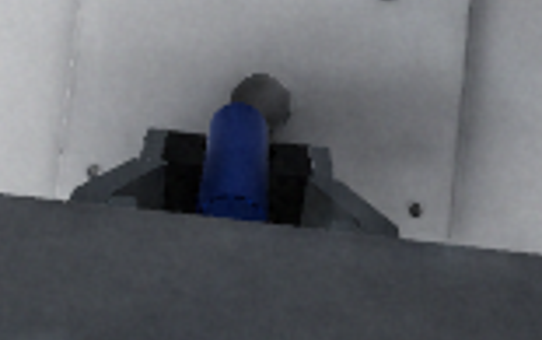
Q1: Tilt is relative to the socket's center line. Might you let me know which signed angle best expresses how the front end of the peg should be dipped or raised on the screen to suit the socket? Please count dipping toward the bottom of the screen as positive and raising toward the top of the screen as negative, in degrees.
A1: +14°
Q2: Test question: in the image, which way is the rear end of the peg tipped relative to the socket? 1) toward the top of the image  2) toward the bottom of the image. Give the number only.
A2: 2
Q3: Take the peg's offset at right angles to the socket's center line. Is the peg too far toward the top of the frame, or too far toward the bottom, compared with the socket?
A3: Too far toward the bottom
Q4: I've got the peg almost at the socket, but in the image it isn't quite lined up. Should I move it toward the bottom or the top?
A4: top
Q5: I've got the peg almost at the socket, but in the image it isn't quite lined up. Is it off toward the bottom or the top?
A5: bottom
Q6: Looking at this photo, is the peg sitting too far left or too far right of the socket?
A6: It's sitting too far left.
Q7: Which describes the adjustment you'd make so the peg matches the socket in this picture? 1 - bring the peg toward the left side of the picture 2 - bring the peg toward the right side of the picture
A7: 2
